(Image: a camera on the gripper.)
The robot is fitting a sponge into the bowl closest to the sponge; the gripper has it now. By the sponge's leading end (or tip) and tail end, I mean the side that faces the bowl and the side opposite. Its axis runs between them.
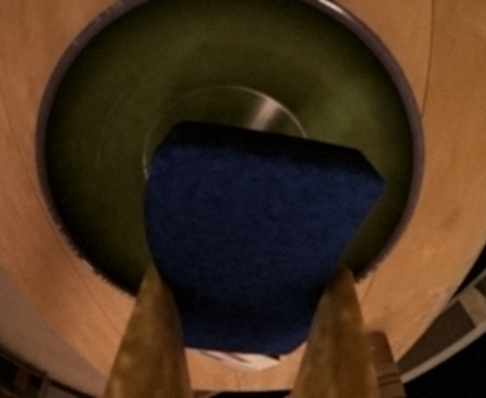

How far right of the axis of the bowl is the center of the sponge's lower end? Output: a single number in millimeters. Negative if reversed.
13.4
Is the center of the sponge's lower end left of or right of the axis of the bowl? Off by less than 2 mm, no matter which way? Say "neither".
right
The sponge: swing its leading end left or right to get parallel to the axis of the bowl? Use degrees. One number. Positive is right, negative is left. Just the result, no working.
0
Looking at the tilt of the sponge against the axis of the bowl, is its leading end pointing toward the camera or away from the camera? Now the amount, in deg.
toward, 1 degree
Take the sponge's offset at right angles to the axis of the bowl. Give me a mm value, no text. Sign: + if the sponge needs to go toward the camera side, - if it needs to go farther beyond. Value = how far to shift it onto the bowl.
7.4
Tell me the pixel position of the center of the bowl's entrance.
(220, 214)
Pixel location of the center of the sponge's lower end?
(248, 256)
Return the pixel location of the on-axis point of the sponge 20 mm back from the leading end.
(248, 293)
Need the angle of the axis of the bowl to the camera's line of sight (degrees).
37 degrees
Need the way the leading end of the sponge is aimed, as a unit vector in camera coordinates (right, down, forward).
[0.00, -0.56, 0.83]
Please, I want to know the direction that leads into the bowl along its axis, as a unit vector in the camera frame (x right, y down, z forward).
[0.00, -0.55, 0.84]
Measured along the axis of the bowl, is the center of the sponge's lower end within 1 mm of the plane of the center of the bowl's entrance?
no
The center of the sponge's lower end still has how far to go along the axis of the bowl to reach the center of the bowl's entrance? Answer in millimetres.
19.4 mm
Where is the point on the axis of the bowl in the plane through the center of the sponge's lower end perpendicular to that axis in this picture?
(217, 242)
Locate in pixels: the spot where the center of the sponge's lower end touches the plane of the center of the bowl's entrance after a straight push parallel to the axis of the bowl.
(248, 228)
